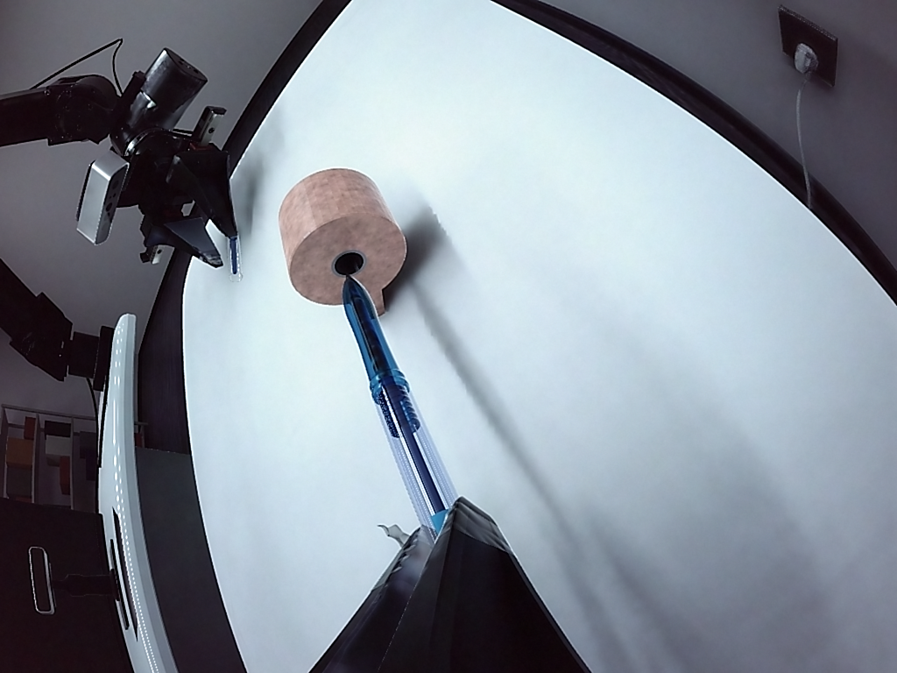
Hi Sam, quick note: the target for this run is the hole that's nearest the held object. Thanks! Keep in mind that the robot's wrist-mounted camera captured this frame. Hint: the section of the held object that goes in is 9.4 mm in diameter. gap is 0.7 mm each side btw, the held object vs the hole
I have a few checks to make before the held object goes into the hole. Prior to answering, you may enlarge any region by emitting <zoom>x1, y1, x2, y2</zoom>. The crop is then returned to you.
<zoom>290, 240, 410, 360</zoom>
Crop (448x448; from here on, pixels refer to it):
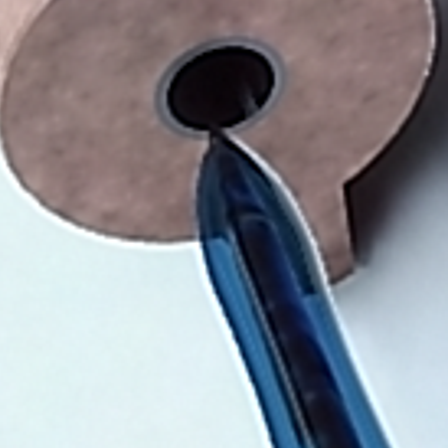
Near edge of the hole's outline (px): (207,51)
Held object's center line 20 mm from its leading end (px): (258,254)
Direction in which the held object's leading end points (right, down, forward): [-0.38, -0.67, 0.63]
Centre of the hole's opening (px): (221,89)
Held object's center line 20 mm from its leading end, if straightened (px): (268,277)
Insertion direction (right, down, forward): [-0.40, -0.77, 0.50]

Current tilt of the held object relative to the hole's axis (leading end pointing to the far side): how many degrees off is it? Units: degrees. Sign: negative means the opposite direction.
+9

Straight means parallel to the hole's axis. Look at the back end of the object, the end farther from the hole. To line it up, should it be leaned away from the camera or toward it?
Away

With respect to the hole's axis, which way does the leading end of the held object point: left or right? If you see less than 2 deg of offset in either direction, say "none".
none
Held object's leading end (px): (212,124)

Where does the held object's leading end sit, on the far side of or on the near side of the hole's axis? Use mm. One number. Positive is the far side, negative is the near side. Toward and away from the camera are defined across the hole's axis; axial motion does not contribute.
+2
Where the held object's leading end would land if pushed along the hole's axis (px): (207,109)
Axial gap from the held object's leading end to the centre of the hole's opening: 2 mm
